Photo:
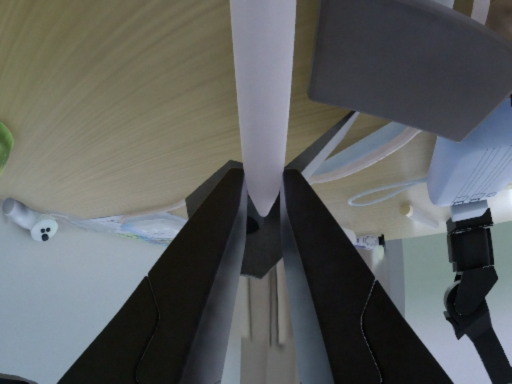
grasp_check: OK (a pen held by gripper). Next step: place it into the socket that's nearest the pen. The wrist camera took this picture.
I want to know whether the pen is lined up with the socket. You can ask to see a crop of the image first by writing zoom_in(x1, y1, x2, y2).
zoom_in(210, 160, 320, 270)
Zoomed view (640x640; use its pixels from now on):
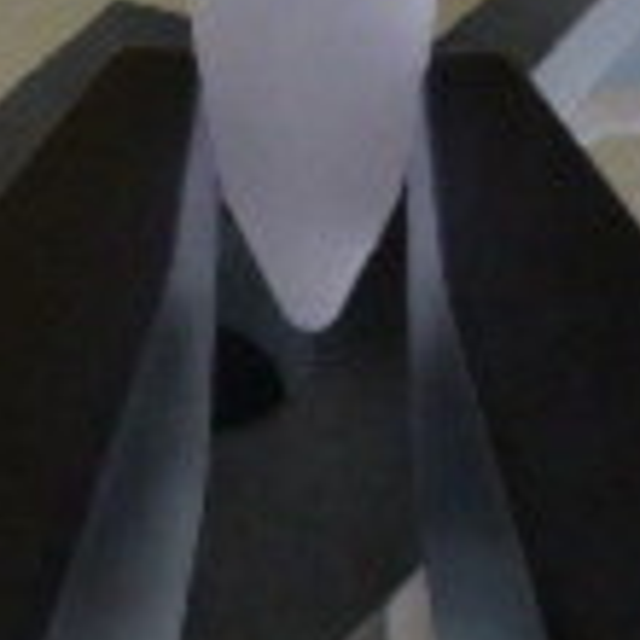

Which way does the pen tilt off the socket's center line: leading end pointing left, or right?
Right

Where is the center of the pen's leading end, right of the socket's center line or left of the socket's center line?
Right

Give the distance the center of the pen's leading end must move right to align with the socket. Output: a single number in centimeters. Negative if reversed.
-0.57

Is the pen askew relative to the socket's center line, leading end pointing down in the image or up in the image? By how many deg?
Down, 16 degrees

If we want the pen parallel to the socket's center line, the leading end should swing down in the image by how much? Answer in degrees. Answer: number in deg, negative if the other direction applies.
-16
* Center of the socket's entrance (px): (203, 323)
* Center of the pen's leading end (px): (311, 305)
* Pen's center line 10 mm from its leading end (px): (312, 198)
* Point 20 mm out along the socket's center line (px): (208, 205)

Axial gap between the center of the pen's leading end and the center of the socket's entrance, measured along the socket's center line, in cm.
Hard to tell when looking along the axis: roughly 0.00 to 1.10 cm. A side view would settle it.
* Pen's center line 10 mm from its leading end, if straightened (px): (327, 250)
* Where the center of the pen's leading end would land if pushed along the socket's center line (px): (307, 316)
